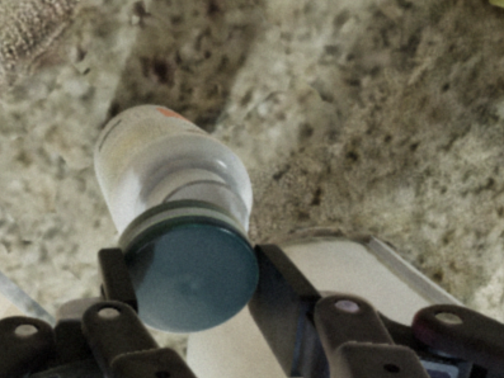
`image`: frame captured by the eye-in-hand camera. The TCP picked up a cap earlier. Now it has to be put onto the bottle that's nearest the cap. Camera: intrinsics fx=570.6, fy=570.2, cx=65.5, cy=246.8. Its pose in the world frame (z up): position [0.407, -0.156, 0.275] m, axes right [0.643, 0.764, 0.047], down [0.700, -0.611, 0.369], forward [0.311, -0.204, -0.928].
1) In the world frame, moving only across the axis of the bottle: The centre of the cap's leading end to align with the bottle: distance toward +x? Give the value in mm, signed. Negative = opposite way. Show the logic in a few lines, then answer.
Move to the right ≈ 9.5 mm, along [0.64, 0.77, 0.00]
Move toward the bottom of the picture ≈ -4.2 mm, along [0.77, -0.64, 0.00]
x: 9.5 × 0.64 + -4.2 × 0.77 = 2.8 mm
Answer: +2.8
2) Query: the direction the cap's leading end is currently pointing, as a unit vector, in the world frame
[-0.11, 0.19, -0.98]
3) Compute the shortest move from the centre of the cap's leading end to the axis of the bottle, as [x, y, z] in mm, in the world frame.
[2.9, 9.9, 0.0]
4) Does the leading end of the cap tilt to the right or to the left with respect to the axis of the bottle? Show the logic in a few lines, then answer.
Leading end at (181, 256)
10 mm back along its center line: (186, 276)
If it were straight, that would be at (189, 270)
The difference has a component of 2.4 px to the left
At about 3.46 px/mm, that's 2.4 / 3.46 = 0.7 mm
Its tail end leans asin(0.7 / 10) = 4° that way, so its leading end points to the right
Answer: right
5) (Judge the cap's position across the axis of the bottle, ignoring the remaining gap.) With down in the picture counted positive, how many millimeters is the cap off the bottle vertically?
4.2 mm
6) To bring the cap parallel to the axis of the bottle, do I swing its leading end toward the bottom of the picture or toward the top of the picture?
down
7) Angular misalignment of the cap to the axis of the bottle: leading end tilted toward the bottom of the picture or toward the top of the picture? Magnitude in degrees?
12 degrees up
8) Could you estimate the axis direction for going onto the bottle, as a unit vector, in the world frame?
[0.00, 0.00, -1.00]
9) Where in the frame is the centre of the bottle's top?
(200, 227)
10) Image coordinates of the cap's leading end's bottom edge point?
(174, 308)
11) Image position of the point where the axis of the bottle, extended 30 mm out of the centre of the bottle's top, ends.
(229, 263)
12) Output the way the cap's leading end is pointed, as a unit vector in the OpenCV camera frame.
[0.02, -0.55, 0.83]
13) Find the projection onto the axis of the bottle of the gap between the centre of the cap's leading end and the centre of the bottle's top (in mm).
14.5
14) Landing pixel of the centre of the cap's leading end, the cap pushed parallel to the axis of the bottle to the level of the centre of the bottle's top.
(170, 239)
